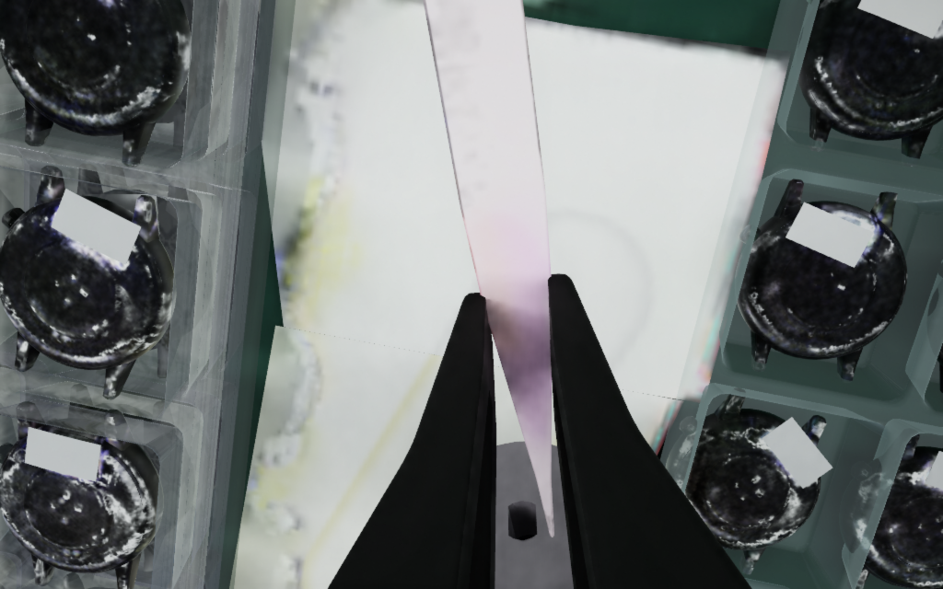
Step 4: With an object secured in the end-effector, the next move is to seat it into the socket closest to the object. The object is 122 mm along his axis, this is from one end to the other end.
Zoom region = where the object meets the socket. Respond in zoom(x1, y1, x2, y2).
zoom(480, 399, 670, 589)
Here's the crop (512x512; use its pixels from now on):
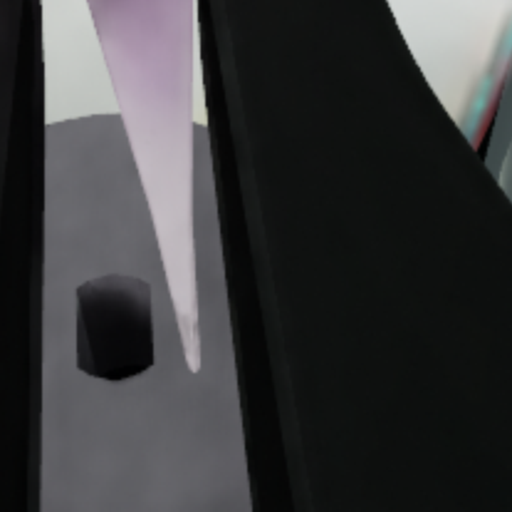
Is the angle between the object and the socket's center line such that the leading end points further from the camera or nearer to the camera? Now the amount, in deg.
Nearer, 4°
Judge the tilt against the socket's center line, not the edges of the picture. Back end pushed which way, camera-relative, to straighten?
Toward the camera.
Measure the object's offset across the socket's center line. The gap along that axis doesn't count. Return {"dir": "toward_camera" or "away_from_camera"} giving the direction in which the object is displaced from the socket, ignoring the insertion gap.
{"dir": "toward_camera"}
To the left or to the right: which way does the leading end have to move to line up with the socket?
Left
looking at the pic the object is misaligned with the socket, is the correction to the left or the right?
to the left
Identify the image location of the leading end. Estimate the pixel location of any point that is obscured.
(192, 339)
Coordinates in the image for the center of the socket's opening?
(114, 326)
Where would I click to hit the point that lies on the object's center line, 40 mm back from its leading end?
(148, 39)
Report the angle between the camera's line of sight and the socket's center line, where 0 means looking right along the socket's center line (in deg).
27°
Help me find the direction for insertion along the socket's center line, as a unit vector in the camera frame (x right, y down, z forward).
[0.15, 0.68, 0.72]
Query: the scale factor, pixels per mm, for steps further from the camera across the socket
10.6
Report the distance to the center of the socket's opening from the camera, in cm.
18.4 cm
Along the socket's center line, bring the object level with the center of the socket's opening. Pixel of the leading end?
(201, 390)
